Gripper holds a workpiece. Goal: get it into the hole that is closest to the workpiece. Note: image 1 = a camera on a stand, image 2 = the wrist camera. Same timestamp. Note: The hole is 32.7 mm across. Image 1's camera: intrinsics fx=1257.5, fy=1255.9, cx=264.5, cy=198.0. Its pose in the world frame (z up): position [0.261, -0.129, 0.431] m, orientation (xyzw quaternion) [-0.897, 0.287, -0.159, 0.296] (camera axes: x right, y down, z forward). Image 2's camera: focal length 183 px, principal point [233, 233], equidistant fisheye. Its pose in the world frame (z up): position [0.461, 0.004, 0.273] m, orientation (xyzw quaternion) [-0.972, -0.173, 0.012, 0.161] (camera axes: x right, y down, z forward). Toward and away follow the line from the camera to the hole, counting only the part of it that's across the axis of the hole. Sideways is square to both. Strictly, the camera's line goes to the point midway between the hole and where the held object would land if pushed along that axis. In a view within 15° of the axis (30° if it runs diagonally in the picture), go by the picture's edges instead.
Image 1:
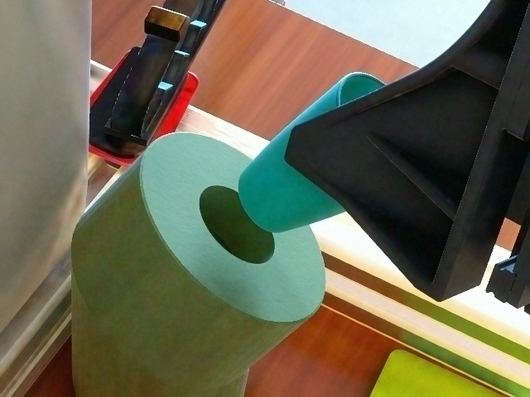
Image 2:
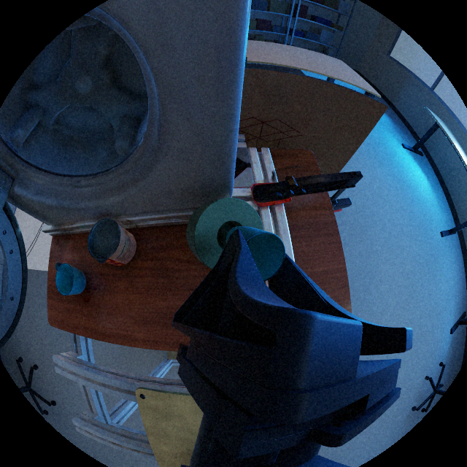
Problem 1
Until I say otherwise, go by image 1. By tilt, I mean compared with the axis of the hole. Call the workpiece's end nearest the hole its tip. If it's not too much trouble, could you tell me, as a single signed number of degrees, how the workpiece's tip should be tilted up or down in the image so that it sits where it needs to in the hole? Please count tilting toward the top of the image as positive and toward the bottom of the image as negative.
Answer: -9°
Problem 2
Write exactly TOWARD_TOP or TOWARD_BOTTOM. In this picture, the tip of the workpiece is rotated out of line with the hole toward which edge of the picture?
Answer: TOWARD_TOP
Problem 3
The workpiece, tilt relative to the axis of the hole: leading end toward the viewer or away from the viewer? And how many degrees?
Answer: away, 6°
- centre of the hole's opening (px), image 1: [237, 224]
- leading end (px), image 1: [263, 200]
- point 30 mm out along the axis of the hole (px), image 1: [293, 171]
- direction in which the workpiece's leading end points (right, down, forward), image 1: [-0.68, 0.42, 0.60]
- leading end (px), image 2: [238, 238]
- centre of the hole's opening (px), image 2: [231, 236]
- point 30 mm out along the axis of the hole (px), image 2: [245, 240]
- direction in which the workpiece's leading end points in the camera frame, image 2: [-0.30, -0.25, 0.92]
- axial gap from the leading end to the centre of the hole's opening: 14 mm
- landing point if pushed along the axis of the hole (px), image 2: [232, 236]
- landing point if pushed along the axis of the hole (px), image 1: [238, 224]
